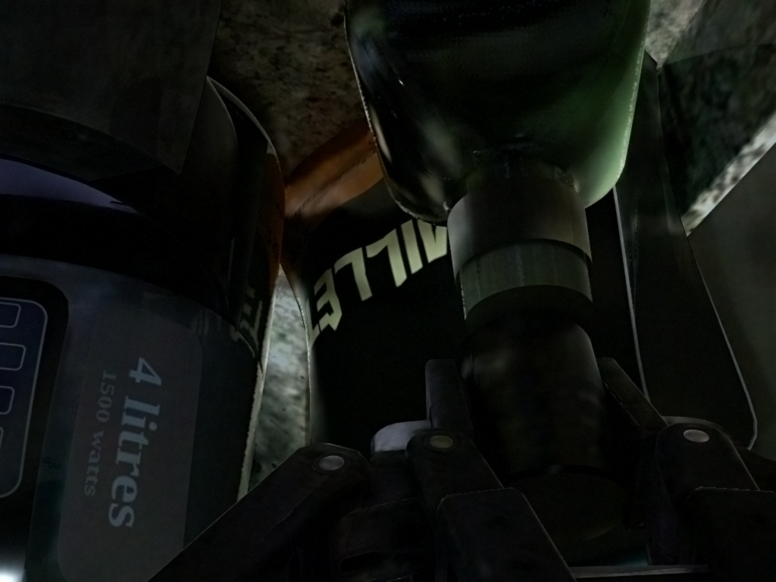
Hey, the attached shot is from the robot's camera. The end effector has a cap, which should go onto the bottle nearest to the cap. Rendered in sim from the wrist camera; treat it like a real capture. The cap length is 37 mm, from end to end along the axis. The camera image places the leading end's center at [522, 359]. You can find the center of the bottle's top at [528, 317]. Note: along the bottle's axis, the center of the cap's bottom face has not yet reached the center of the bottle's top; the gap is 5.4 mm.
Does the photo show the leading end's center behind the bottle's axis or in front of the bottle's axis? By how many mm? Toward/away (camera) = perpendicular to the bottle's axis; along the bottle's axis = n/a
9.3 mm behind
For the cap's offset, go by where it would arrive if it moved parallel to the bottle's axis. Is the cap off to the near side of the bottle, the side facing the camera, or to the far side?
far
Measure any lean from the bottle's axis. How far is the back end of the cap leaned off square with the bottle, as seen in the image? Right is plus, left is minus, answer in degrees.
3°
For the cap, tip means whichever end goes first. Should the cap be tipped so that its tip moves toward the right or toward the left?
Its tip should move toward the right.
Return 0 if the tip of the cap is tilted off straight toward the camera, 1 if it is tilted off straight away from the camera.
1
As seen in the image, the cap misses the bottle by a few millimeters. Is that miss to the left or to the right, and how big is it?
To the left, 2.6 mm
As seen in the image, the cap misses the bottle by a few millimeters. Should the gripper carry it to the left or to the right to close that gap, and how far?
To the right, 2.6 mm
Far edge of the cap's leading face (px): [528, 399]
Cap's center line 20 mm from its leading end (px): [536, 435]
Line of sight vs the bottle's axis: 62°
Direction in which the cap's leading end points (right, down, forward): [-0.01, -0.71, 0.71]
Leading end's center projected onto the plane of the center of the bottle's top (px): [519, 338]
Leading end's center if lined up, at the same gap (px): [531, 339]
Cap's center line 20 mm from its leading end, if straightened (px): [533, 445]
